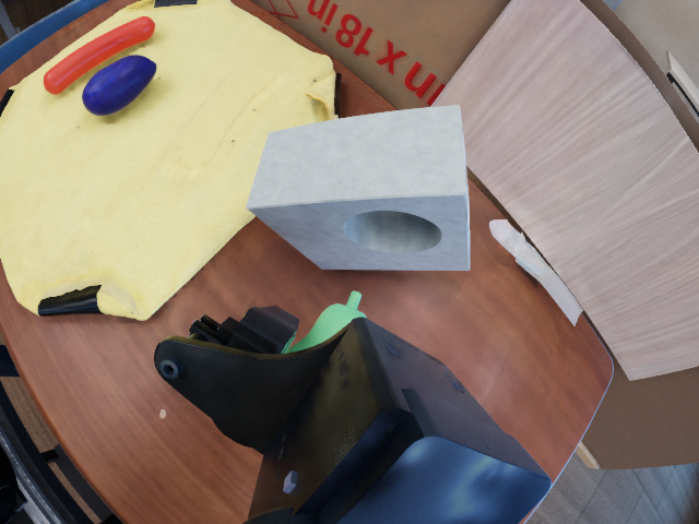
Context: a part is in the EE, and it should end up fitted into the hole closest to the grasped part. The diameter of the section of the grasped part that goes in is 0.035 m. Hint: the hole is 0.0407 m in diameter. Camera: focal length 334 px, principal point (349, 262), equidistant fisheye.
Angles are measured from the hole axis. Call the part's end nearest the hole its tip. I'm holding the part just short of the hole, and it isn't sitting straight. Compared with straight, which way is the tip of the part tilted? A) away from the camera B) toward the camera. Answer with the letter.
B
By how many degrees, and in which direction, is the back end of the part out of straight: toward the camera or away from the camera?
6°, away from the camera
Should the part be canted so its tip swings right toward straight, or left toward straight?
Left
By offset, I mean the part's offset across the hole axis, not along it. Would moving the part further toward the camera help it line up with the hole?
Yes
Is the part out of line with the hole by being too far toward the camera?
No
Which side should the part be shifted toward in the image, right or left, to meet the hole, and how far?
Right, 11.4 mm
